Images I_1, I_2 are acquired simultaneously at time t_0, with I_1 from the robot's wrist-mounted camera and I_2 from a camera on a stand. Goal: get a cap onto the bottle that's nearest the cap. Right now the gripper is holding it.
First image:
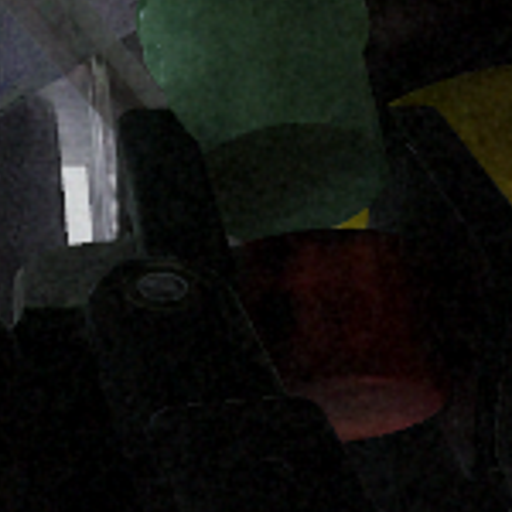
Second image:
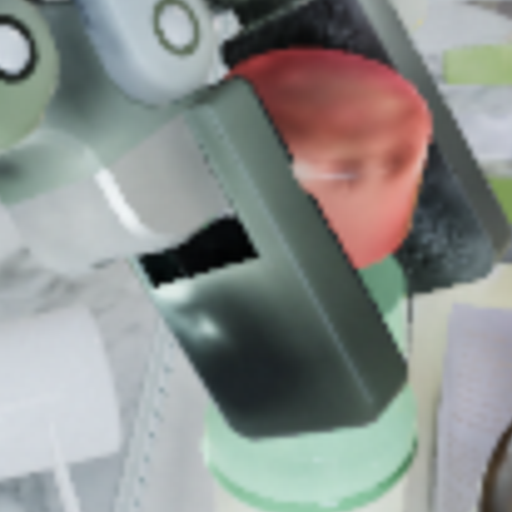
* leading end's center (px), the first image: (306, 274)
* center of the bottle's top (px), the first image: (285, 185)
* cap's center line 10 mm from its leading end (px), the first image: (322, 376)
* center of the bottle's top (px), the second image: (309, 282)
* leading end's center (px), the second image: (306, 203)
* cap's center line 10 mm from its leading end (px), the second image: (316, 127)
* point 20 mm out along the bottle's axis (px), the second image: (303, 126)
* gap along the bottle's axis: 10.4 mm
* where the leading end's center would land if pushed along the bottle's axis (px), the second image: (308, 281)
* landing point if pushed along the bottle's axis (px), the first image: (287, 184)
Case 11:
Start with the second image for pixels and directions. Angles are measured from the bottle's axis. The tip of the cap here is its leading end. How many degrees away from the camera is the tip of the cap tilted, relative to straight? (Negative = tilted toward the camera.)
5°
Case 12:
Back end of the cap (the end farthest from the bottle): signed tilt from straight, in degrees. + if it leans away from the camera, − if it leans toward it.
-5°
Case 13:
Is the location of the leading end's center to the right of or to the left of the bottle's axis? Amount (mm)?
0.0 mm
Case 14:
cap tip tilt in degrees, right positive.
-8
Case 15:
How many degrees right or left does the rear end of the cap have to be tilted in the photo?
8° left.
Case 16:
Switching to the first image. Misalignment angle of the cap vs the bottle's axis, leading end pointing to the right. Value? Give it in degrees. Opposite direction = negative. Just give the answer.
2
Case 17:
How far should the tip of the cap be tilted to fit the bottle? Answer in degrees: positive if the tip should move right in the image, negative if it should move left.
-2°
